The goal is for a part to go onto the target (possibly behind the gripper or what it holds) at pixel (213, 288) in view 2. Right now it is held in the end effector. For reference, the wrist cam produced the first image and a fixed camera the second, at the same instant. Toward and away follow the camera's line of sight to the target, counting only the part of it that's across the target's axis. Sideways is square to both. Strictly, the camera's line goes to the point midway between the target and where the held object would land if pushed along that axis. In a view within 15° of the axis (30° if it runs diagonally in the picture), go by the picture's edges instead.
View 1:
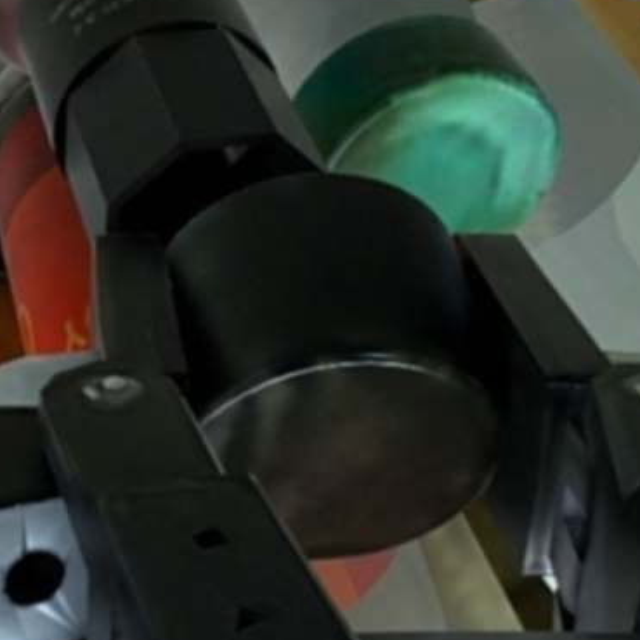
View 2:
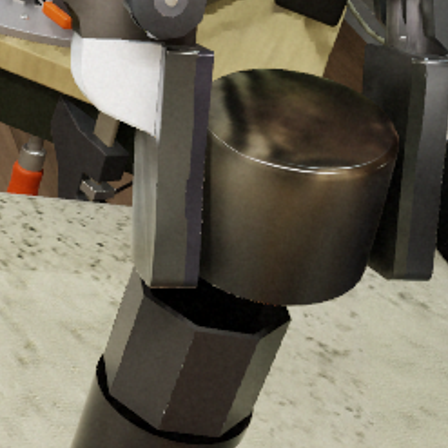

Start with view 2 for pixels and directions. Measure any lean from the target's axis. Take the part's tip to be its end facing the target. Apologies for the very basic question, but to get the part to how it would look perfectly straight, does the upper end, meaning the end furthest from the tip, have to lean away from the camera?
Yes

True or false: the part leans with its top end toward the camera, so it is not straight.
True

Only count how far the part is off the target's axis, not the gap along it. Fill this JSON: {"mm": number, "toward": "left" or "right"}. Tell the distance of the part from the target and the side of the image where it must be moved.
{"mm": 6.3, "toward": "left"}

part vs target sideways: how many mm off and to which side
6.3 mm, right

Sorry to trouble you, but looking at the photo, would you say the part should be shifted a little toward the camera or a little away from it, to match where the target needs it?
toward

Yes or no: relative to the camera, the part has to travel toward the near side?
Yes

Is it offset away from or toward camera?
Away

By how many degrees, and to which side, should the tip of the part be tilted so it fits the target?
8° to the left

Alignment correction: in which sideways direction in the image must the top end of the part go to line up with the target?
Right

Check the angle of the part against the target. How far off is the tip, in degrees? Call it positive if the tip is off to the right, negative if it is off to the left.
+8°
